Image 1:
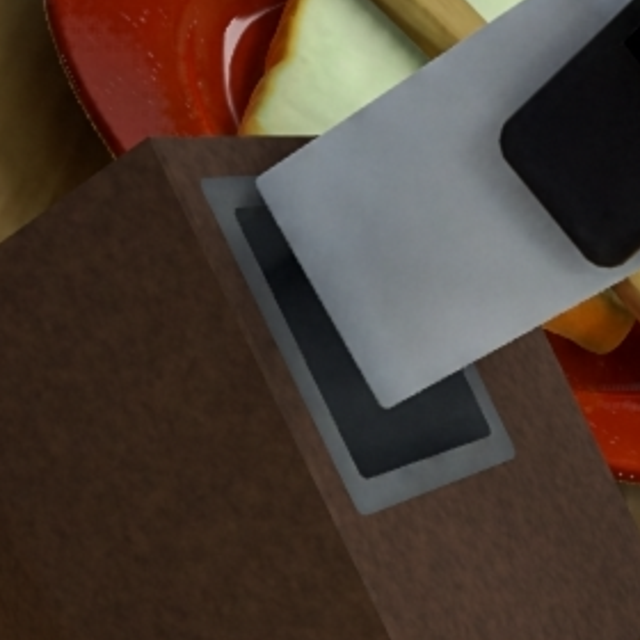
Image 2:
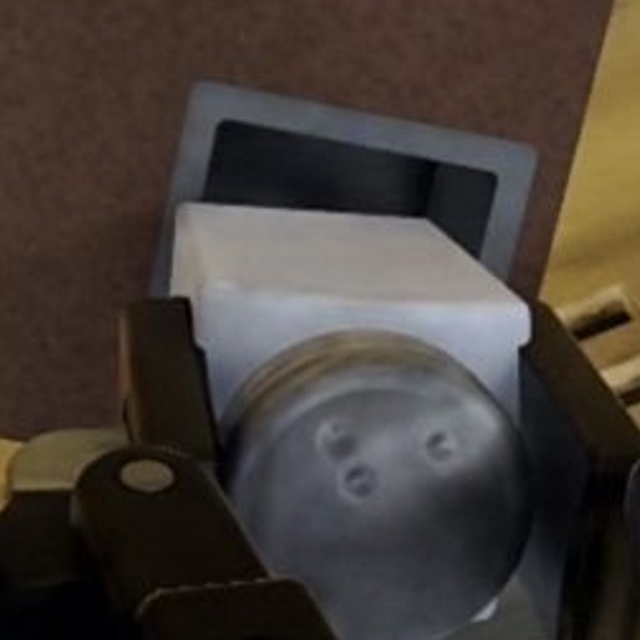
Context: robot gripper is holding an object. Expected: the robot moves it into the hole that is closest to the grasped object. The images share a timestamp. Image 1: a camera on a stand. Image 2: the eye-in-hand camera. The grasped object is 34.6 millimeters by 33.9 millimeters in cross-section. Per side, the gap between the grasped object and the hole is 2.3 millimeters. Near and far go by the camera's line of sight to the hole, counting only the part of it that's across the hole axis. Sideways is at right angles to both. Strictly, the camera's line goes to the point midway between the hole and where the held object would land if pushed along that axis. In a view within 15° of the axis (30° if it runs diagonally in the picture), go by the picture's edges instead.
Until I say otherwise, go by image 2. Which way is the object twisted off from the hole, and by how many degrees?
Counterclockwise, 7°
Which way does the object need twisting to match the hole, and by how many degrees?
Clockwise, 7°
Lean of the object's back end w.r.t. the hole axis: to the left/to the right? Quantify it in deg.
0°
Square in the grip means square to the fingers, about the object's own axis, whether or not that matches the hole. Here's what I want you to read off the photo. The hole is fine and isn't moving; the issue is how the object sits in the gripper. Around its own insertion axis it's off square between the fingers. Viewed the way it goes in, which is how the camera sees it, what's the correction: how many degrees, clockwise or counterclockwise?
2 degrees counterclockwise
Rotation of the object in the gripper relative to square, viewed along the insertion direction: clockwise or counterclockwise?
Clockwise
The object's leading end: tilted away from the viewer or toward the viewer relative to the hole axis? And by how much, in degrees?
0°
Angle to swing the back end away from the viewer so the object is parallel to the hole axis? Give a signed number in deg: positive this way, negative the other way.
0
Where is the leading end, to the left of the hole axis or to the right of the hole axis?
Left
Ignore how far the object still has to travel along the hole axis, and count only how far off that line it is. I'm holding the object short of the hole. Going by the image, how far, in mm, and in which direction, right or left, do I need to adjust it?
7 mm, right
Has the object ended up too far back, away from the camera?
Yes
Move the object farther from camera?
No
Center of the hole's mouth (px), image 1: [371, 329]
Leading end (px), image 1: [372, 274]
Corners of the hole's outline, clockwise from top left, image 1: [231, 208], [379, 197], [493, 434], [362, 481]
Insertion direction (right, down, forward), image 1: [-0.79, 0.36, 0.49]
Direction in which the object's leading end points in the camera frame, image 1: [-0.79, 0.37, 0.48]
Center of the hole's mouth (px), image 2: [327, 285]
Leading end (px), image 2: [292, 335]
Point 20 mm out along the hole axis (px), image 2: [351, 320]
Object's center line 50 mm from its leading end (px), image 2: [348, 453]
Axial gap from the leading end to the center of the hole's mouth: 2 mm
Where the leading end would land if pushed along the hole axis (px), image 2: [290, 331]
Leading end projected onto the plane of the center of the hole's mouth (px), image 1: [361, 280]
